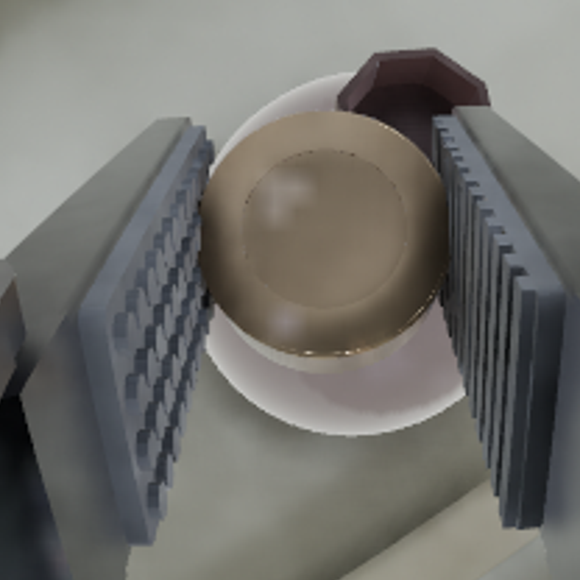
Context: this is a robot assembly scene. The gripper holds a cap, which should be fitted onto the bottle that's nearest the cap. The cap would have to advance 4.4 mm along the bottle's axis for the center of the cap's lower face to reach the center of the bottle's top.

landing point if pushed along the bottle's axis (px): (324, 268)
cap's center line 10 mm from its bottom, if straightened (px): (332, 238)

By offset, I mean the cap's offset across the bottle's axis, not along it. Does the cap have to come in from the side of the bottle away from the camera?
No

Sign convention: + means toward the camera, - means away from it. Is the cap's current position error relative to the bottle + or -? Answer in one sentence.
The error is +.
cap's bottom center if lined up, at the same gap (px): (423, 104)
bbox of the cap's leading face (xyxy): [213, 153, 441, 374]
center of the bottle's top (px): (418, 117)
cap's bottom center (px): (327, 260)
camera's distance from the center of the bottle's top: 12.0 cm
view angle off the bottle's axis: 26.5°

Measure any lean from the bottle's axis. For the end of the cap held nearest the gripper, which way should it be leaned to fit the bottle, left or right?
right

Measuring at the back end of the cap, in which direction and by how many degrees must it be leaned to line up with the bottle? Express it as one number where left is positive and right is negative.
-4.9°
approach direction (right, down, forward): [-0.13, 0.24, 0.96]

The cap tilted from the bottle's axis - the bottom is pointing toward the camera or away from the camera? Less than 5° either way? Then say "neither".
neither
